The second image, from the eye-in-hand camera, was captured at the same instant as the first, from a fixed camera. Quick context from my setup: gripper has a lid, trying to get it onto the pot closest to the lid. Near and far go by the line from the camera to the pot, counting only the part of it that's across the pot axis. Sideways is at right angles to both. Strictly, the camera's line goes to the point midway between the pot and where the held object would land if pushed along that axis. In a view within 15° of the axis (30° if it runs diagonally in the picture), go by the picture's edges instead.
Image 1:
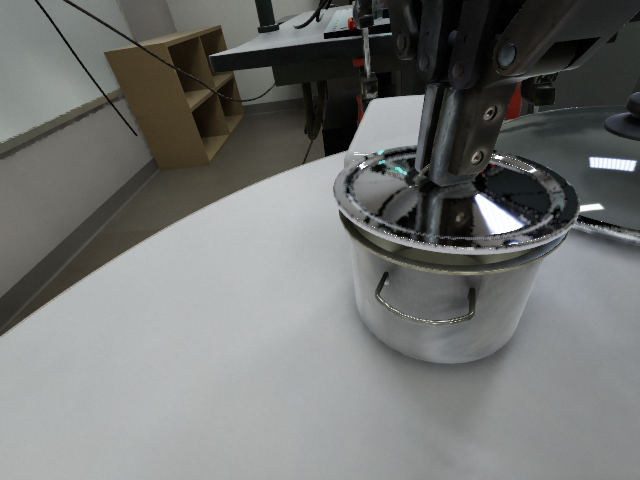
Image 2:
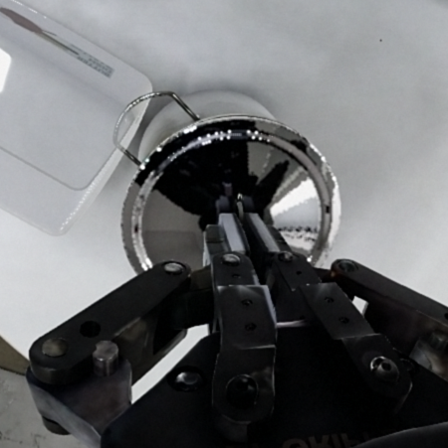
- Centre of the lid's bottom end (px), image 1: (443, 187)
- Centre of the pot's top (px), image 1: (443, 198)
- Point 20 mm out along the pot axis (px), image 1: (447, 158)
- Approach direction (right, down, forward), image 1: [0.13, 0.78, 0.61]
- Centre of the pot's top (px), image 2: (232, 219)
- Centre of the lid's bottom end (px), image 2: (234, 227)
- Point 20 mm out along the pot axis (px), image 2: (240, 244)
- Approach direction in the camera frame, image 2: [0.01, -0.49, 0.87]
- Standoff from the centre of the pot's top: 5.8 mm
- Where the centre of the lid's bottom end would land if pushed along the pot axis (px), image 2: (231, 220)
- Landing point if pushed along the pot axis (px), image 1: (441, 198)

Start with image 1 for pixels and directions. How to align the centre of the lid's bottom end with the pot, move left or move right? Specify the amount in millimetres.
0.6 mm right

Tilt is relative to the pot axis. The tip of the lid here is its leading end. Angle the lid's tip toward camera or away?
away

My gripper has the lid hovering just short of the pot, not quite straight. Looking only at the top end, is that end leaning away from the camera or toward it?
Away from the camera.

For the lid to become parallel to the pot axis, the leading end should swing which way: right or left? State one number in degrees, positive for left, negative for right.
-2

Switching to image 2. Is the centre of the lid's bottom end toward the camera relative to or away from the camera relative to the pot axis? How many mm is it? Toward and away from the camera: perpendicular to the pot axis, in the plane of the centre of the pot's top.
0.6 mm away

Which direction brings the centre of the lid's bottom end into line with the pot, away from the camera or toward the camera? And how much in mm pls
0.6 mm toward
